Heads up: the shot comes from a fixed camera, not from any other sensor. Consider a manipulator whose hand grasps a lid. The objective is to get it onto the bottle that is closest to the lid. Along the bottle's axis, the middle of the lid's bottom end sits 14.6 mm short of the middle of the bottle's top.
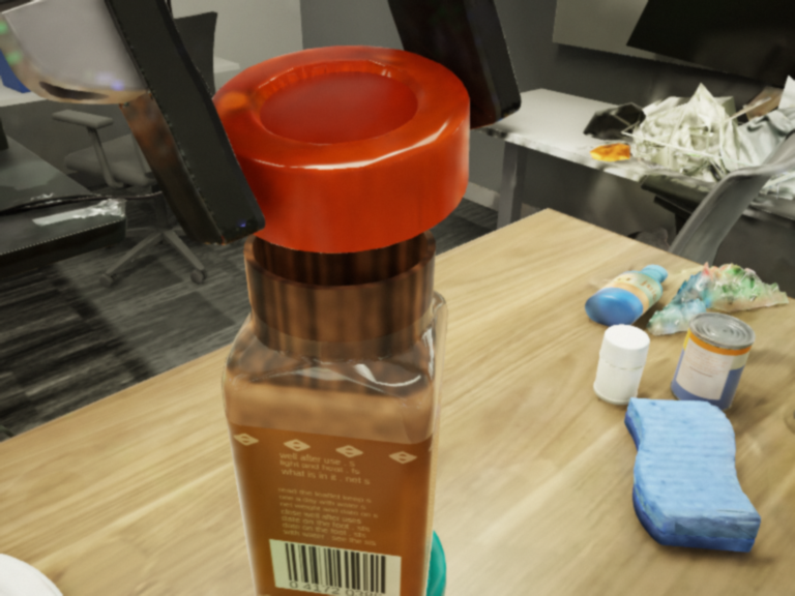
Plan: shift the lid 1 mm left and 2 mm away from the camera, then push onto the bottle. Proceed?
Not yet. Swing the lid's upper end 4° right and 13° away from the camera, pivoting on its lower end. Then make that move, and push it straight on.
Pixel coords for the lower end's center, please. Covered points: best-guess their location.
(345, 175)
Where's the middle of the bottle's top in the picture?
(339, 242)
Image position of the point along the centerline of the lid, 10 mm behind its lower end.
(340, 126)
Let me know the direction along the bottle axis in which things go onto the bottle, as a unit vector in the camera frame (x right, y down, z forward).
[-0.01, 0.85, 0.52]
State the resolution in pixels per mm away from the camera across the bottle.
2.3
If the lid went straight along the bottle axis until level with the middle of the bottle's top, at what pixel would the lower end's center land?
(347, 247)
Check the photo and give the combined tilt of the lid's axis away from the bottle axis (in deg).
13
